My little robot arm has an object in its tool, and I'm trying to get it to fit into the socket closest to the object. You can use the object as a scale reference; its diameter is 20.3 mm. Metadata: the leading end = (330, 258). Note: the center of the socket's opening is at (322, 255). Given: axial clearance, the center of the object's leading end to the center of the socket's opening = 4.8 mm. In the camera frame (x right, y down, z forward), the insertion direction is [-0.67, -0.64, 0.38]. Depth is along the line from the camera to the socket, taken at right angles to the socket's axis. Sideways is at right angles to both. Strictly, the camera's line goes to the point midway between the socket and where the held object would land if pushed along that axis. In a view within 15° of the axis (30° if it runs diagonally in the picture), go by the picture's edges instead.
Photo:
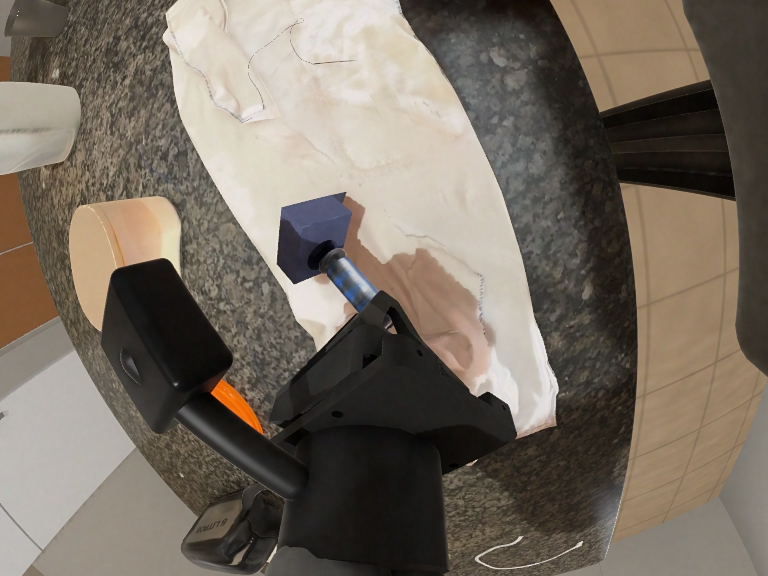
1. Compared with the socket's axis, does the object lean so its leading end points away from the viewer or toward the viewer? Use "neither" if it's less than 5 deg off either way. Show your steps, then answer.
If it were straight, the object would be seen about 58° from end-on
It's seen about 67° from end-on
Its rear end leans 67 - 58 = 9° away from the viewer, so its leading end points toward the viewer
So: toward
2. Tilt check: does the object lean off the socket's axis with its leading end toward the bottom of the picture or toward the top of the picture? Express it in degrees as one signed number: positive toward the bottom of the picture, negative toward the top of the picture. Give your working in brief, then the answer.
Leading end at (330, 258)
50 mm back along its center line: (380, 315)
If it were straight, that would be at (382, 309)
The difference has a component of 5.4 px toward the bottom of the picture
At about 1.68 px/mm, that's 5.4 / 1.68 = 3.2 mm
Its rear end leans asin(3.2 / 50) = 4° that way, so its leading end points toward the top of the picture
So: -4
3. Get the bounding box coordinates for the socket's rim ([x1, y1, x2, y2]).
[307, 239, 337, 270]
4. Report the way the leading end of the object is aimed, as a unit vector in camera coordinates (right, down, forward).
[-0.66, -0.72, 0.23]
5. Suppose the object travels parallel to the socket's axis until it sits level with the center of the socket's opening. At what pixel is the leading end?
(326, 254)
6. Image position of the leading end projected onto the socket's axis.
(327, 259)
